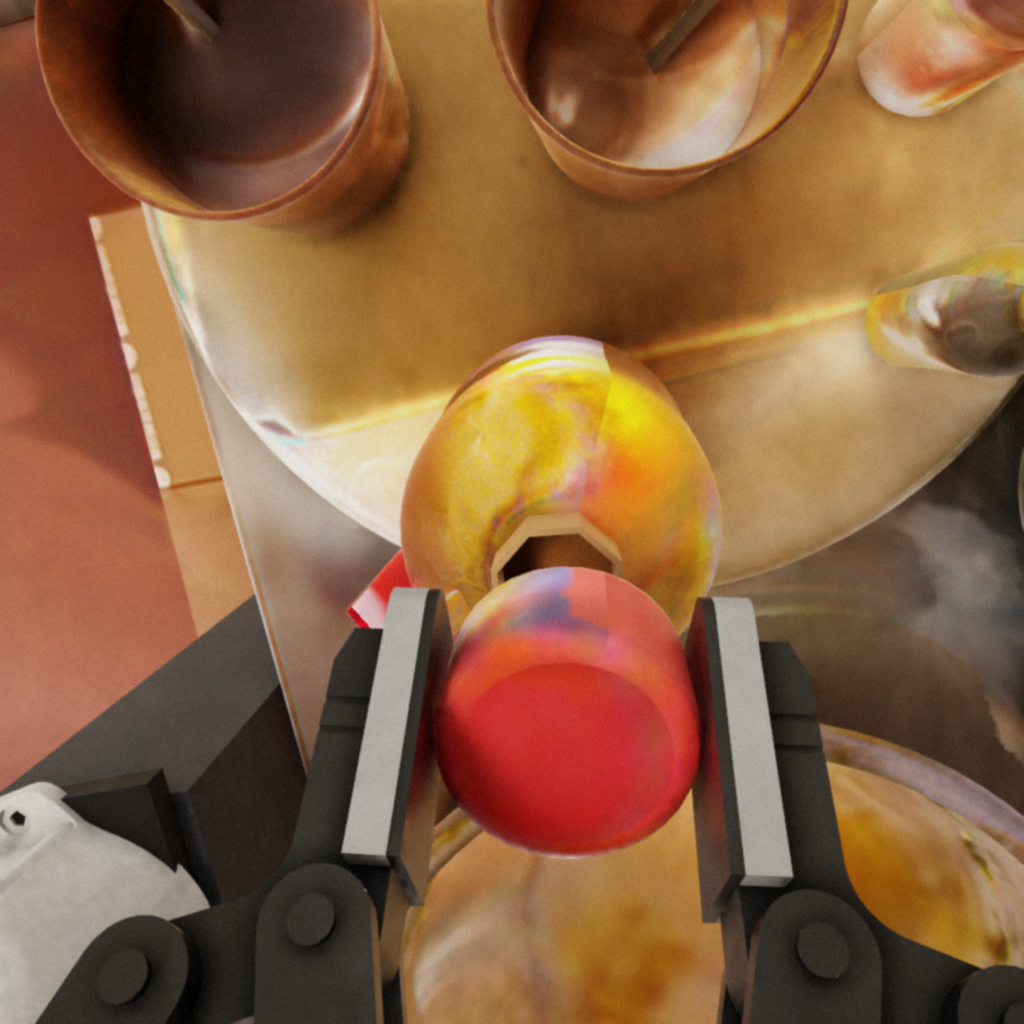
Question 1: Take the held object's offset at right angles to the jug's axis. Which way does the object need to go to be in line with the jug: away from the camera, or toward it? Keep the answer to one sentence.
It needs to go away from the camera.

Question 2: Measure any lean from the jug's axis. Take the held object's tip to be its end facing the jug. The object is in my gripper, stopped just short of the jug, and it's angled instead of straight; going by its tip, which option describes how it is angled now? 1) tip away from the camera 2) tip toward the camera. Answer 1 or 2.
2

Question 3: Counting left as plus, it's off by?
-1.6 mm
